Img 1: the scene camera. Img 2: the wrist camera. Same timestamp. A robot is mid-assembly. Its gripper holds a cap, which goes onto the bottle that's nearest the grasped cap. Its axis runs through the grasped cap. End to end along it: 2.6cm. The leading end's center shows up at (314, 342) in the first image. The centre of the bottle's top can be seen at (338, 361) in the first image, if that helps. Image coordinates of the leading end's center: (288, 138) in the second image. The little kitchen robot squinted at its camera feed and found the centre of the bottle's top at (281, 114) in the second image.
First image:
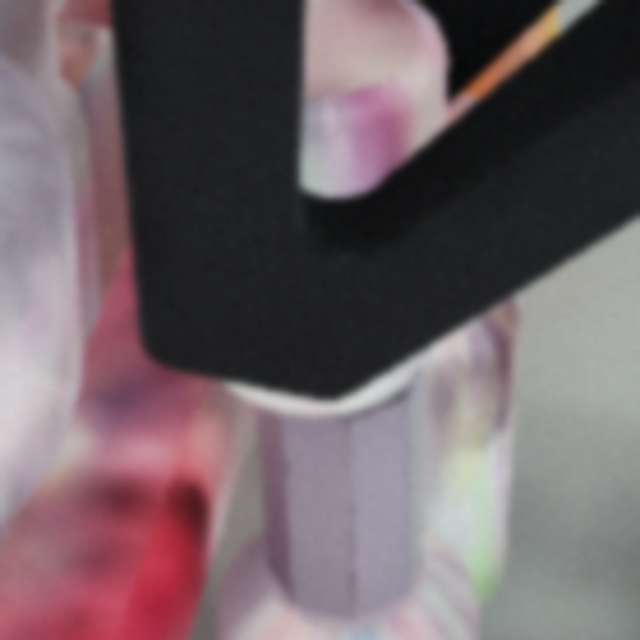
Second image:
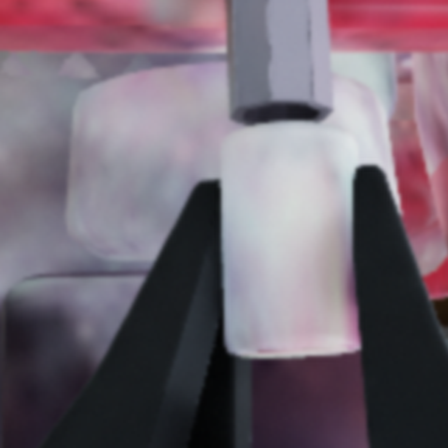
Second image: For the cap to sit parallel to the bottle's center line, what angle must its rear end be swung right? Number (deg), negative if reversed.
0
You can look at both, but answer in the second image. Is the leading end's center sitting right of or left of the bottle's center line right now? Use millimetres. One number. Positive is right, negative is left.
1
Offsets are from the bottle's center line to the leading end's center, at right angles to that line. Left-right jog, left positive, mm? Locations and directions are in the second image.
1 mm
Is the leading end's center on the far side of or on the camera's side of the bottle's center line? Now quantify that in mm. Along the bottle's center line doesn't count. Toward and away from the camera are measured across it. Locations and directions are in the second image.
far side, 2 mm
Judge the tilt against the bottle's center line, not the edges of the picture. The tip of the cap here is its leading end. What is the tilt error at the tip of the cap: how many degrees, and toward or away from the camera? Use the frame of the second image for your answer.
2° away from the camera
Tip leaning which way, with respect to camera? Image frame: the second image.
Away from the camera.
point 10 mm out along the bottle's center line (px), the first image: (335, 258)
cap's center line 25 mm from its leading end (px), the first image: (313, 49)
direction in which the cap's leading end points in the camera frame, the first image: [0.07, 0.72, 0.69]
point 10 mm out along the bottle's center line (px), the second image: (285, 195)
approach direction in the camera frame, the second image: [-0.05, -0.98, 0.20]
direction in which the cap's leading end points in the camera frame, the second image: [-0.04, -0.97, 0.22]
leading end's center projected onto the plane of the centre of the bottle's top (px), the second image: (287, 118)
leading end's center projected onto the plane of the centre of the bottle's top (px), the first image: (315, 368)
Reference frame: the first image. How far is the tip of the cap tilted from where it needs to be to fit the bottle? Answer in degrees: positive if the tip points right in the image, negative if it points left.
-2°
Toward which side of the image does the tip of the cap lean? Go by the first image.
Left
